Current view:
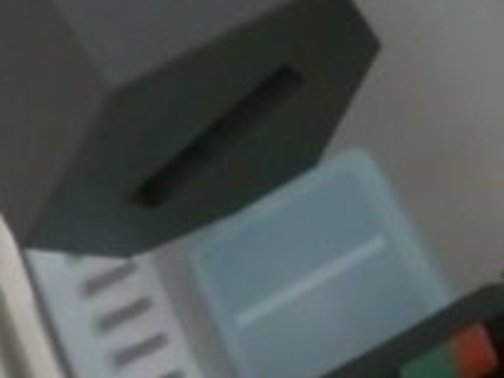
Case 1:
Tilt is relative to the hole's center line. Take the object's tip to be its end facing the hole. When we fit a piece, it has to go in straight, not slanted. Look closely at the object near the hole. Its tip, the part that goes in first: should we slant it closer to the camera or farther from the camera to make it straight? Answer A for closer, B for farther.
A
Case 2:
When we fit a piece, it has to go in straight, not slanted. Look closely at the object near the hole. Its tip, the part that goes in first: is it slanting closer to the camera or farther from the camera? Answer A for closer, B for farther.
B
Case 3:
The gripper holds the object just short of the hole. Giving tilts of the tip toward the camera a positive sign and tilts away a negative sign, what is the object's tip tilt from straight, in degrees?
-10°
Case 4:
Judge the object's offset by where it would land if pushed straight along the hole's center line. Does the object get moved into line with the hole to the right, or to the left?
left
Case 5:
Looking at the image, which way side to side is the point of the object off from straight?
Right
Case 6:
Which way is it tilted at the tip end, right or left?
right
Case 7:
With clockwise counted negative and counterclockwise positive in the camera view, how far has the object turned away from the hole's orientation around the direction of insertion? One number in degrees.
-3°
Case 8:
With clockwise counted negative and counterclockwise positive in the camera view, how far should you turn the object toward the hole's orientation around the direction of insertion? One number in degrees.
+3°
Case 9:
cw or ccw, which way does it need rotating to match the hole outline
ccw
